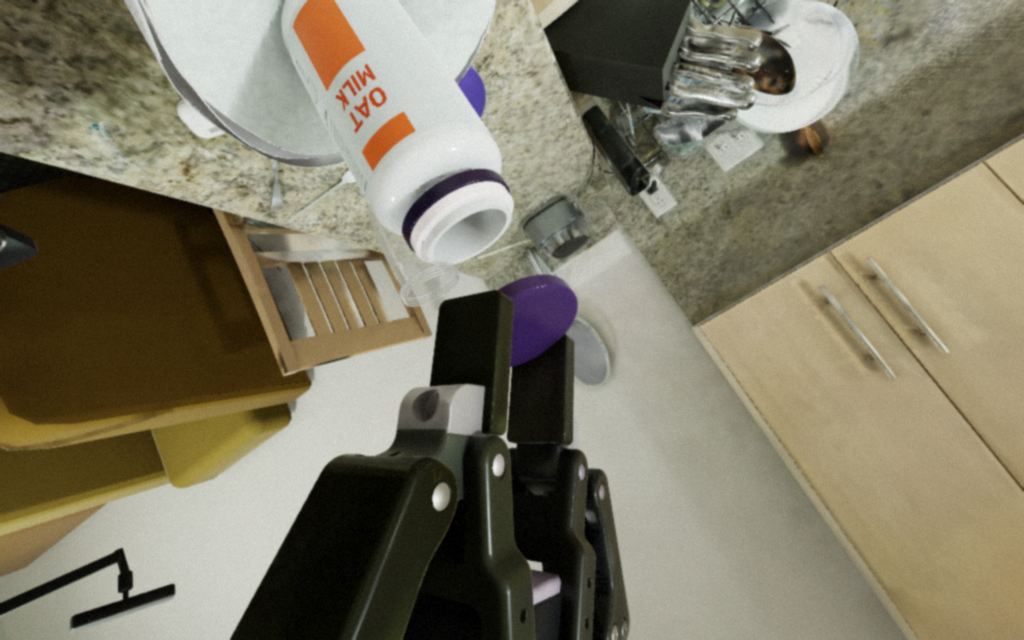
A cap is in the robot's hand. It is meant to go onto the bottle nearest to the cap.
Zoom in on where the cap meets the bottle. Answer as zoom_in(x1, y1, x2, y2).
zoom_in(390, 130, 630, 370)
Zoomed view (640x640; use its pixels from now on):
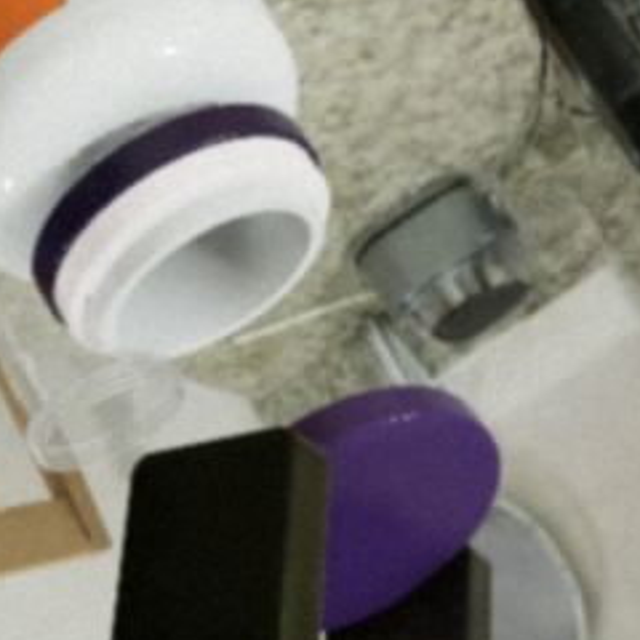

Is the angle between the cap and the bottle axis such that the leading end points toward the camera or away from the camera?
Away

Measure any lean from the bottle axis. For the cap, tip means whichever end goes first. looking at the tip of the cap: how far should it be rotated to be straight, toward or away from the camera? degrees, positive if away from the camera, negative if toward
-23°

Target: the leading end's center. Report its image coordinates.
(345, 505)

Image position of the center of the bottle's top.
(216, 286)

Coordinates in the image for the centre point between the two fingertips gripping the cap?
(325, 501)

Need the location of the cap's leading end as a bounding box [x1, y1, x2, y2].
[199, 384, 482, 609]

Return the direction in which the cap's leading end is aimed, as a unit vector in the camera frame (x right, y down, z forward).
[-0.43, -0.71, 0.56]

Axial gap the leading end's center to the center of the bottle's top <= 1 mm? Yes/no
No

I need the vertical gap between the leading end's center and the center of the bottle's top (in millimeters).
32.7 mm

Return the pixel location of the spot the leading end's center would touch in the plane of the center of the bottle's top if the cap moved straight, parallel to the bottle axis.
(216, 287)
